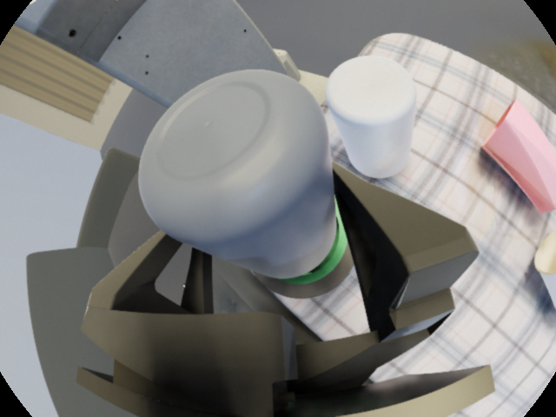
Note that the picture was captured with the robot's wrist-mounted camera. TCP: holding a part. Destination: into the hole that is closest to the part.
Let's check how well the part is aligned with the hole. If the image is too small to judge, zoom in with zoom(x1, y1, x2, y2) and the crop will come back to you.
zoom(140, 30, 460, 350)
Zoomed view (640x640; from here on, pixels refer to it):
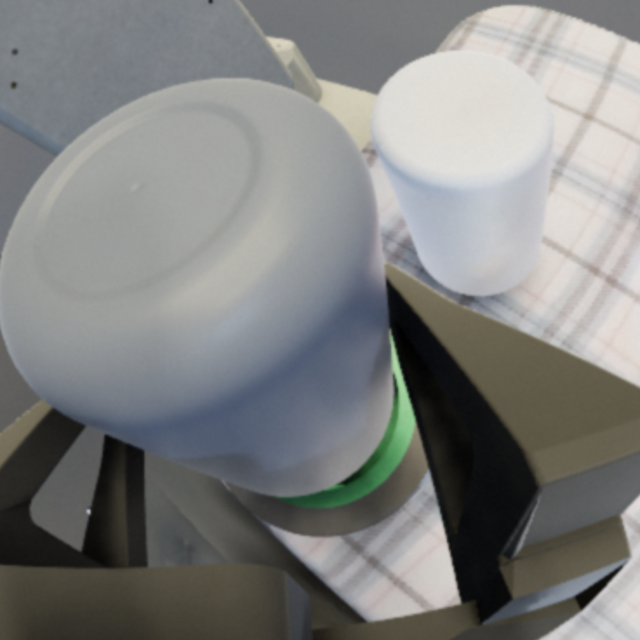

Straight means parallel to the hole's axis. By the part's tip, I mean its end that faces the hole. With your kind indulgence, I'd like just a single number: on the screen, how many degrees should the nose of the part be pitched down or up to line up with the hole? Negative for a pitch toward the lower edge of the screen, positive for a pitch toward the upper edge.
+13°

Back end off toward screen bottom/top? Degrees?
Toward screen top, 13°

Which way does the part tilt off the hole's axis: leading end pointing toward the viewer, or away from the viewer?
away

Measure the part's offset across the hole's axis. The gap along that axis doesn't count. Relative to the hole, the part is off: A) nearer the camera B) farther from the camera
A

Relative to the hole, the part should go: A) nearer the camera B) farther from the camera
B

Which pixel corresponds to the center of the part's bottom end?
[288, 392]

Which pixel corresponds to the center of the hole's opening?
[313, 404]

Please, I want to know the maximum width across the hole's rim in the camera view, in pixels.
171

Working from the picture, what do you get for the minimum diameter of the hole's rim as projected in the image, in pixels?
158

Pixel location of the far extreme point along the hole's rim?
[242, 385]

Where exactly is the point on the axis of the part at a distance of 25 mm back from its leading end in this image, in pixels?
[269, 367]

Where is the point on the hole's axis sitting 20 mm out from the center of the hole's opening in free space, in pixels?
[294, 399]

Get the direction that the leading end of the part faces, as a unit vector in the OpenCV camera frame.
[0.25, 0.37, 0.90]

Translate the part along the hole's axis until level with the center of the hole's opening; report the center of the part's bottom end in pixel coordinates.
[328, 402]

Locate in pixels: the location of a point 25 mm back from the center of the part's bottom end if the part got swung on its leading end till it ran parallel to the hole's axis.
[253, 382]
